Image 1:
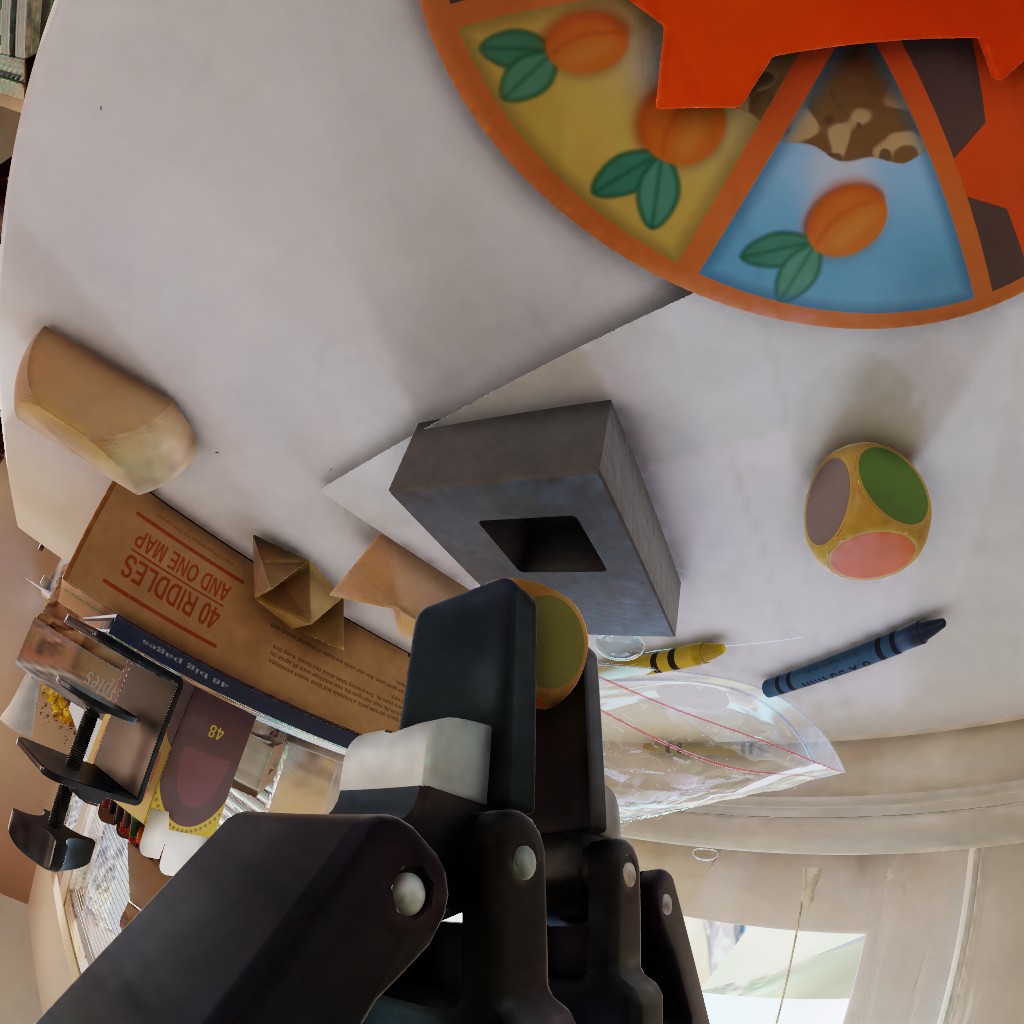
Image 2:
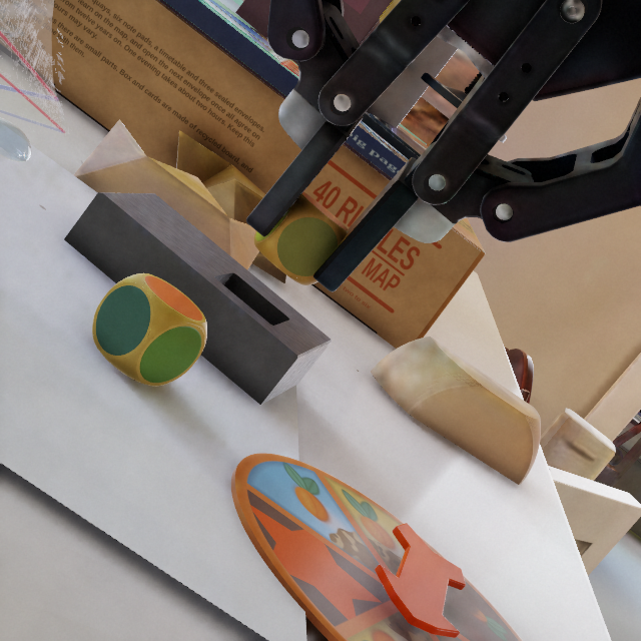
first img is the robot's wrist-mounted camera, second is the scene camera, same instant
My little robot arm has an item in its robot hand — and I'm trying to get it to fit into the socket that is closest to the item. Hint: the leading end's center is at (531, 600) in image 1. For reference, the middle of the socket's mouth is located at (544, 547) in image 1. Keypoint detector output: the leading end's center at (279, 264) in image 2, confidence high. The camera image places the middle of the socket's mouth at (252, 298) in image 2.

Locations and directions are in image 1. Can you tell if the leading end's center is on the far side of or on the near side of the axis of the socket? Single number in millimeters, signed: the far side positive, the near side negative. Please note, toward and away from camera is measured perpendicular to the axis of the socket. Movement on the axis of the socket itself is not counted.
0

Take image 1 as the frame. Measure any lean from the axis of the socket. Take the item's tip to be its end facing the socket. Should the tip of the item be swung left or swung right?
It should be swung left.

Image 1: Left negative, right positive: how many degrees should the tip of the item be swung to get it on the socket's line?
-4°

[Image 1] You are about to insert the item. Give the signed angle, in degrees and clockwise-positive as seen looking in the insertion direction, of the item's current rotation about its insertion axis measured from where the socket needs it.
-26°

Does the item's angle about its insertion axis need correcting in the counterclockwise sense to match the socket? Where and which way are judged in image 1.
No.

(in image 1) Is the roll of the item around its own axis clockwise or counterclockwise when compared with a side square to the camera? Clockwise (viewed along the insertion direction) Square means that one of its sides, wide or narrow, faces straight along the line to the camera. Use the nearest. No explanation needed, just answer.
Clockwise
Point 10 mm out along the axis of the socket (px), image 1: (534, 590)
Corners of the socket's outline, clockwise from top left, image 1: (476, 520), (575, 515), (608, 571), (520, 572)
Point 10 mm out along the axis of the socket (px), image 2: (274, 270)
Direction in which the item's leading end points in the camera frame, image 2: [-0.64, 0.75, 0.15]
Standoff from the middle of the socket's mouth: 12 mm
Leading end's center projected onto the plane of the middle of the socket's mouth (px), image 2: (252, 298)
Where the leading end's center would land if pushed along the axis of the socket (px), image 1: (544, 547)

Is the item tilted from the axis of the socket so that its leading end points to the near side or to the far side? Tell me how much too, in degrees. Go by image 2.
Near side, 3°

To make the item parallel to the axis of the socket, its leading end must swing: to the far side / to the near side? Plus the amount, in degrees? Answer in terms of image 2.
Far side, 3°
